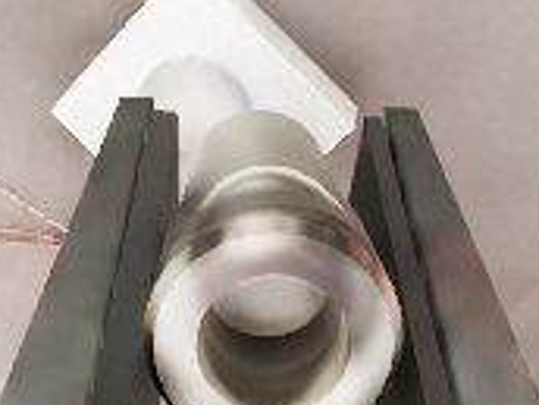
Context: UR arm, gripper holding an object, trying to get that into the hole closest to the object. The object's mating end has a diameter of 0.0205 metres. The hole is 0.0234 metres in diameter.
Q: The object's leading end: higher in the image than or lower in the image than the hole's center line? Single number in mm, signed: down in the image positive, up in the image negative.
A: 2.6

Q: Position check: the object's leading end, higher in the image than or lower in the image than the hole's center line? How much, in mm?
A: lower, 2.6 mm

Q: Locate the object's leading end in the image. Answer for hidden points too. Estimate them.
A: (258, 176)

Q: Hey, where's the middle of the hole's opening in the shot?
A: (192, 115)

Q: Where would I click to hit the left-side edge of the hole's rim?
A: (134, 112)

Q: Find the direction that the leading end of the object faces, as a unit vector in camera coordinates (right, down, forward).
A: [0.01, -0.19, 0.98]

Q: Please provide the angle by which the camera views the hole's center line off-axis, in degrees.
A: 21°

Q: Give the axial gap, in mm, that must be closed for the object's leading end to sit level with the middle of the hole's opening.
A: 23.2 mm

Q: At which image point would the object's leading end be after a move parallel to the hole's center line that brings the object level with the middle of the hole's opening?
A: (280, 134)
